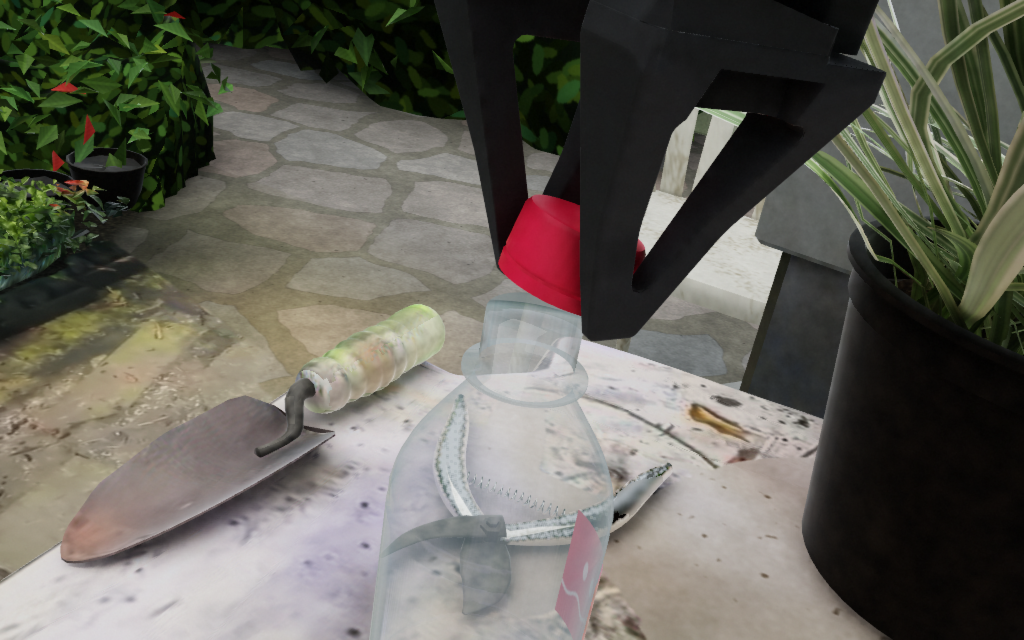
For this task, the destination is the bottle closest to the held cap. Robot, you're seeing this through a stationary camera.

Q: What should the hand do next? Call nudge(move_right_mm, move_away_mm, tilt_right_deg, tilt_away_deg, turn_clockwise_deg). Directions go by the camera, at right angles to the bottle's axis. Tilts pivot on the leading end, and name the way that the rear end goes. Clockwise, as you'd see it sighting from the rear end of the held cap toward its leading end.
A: nudge(-4.1, 1.0, -14, -7, 0)
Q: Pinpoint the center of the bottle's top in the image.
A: (535, 314)
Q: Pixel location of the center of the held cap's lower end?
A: (558, 287)
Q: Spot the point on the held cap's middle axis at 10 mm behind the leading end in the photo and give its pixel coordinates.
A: (575, 250)
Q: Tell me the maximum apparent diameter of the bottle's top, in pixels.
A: 100 px
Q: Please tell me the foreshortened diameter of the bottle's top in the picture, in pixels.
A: 43 px
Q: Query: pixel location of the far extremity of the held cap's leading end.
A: (559, 269)
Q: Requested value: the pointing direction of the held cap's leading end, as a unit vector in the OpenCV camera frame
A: [-0.40, 0.86, 0.32]
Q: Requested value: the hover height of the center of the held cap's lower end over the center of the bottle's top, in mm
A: 8.9 mm
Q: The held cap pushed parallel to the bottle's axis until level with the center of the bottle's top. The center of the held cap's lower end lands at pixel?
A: (551, 319)
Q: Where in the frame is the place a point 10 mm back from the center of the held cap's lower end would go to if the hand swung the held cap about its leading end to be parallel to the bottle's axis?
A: (565, 249)
